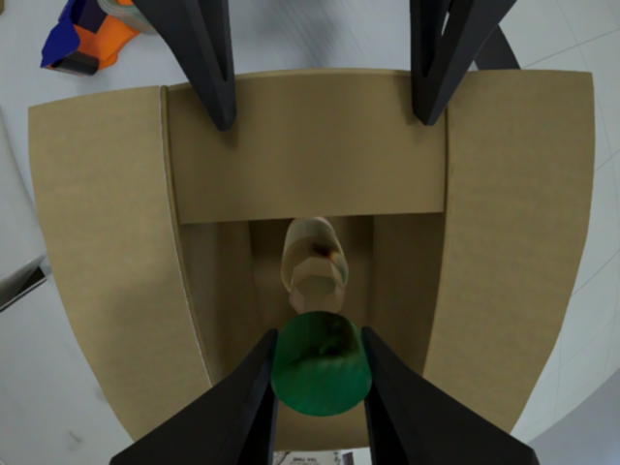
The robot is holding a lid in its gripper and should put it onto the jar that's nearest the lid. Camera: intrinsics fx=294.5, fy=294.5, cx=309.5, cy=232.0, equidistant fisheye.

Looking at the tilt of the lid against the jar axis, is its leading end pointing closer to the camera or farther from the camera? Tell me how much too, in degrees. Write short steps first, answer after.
If it were straight, the lid would be seen about 39° from end-on
It's seen about 35° from end-on
Its tail end leans 39 - 35 = 4° closer to the camera, so its leading end points farther from the camera
Answer: 4 deg farther
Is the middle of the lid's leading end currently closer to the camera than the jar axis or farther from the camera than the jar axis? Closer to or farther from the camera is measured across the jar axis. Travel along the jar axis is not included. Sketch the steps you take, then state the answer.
Leading end at (319, 346), jar at (317, 297)
Gap along the axis ≈ 33.0 mm
Pushed straight on, it lands at (316, 303)
Its miss has a component of 6.0 px farther from the camera
Scale that way ≈ 1.84 px/mm
Offset = 6.0 / 1.84 = 3.3 mm
Answer: farther
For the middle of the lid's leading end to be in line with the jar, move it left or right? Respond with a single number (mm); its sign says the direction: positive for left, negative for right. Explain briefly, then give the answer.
Leading end at (319, 346), jar at (317, 297)
Gap along the axis ≈ 33.0 mm
Pushed straight on, it lands at (316, 303)
Its miss has a component of 0.7 px left
Scale that way ≈ 2.14 px/mm
Offset = 0.7 / 2.14 = 0.3 mm
Answer: -0.3
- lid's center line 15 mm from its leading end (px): (320, 372)
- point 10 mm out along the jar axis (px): (317, 308)
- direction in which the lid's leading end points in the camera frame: [0.02, -0.23, 0.97]
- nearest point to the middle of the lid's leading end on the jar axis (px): (320, 340)
